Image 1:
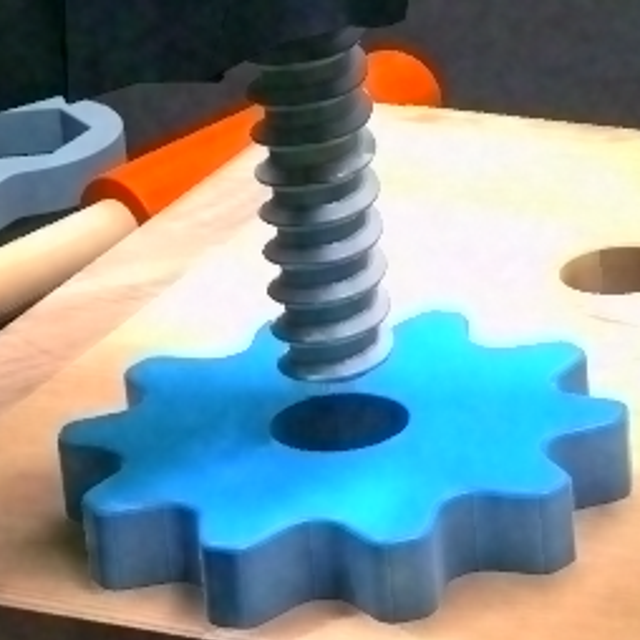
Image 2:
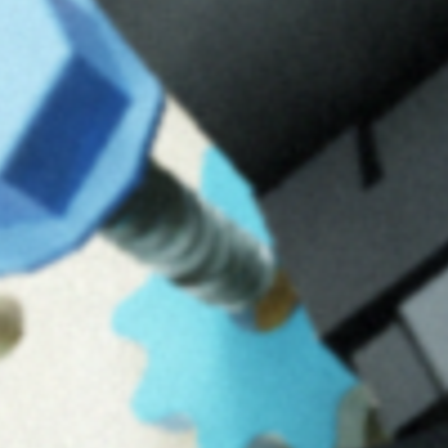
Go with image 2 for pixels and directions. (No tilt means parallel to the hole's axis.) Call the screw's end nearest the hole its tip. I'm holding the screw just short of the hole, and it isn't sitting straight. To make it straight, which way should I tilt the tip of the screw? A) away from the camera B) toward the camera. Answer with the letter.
B
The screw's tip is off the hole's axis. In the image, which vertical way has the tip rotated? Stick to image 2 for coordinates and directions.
Down
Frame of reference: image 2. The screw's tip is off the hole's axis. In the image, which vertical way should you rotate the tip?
Up
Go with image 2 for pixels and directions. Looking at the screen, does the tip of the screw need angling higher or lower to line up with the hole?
Higher
